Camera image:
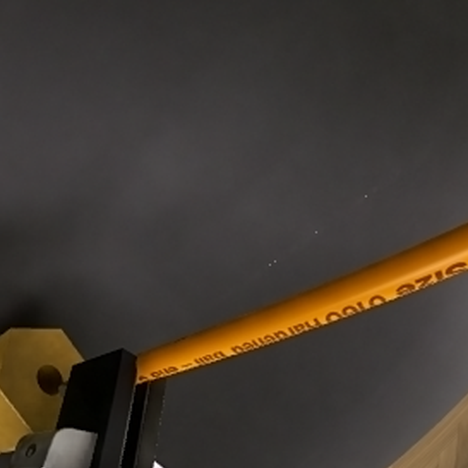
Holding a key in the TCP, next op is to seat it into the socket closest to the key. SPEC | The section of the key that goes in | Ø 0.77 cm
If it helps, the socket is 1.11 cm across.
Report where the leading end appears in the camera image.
[64, 391]

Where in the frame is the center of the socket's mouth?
[50, 379]

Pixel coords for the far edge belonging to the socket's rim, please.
[61, 374]

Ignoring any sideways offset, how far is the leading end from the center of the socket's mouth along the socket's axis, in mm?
7 mm

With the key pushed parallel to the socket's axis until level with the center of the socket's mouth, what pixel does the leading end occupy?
[51, 397]

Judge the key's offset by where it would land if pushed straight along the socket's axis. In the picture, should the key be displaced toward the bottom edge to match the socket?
No

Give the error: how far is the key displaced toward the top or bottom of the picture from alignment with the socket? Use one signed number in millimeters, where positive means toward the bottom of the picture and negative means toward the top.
+6 mm

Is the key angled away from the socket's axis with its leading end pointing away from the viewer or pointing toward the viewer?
away

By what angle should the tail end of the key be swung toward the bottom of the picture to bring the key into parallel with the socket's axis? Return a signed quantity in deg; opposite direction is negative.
-4

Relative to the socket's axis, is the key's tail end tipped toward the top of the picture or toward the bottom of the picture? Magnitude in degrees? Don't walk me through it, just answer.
4° down

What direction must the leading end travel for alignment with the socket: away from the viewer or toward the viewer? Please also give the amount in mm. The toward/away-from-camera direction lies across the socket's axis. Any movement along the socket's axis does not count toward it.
3 mm away
